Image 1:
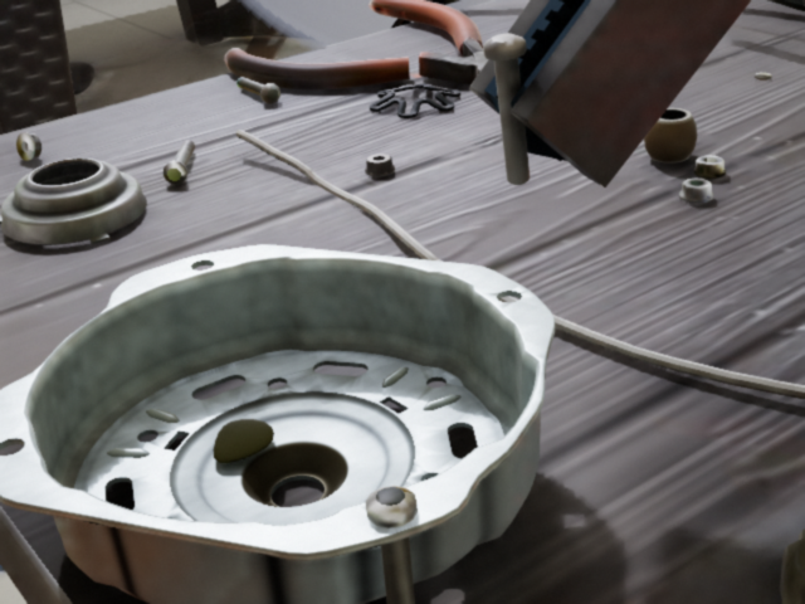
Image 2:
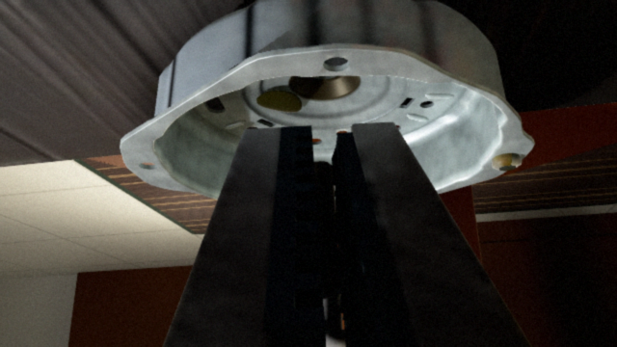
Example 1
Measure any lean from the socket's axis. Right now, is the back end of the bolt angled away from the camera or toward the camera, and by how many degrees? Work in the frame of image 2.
Away from the camera, 5 degrees
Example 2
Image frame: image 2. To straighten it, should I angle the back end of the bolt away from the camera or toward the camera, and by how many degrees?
Toward the camera, 5 degrees
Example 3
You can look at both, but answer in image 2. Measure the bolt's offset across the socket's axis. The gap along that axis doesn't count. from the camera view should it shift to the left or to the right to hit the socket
to the right
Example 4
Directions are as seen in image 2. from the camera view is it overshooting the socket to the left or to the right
to the left
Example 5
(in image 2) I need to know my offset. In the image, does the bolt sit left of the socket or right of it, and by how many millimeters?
Left of it, 3.5 mm
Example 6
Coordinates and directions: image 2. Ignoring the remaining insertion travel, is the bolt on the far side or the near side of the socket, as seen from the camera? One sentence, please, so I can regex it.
It is on the near side.
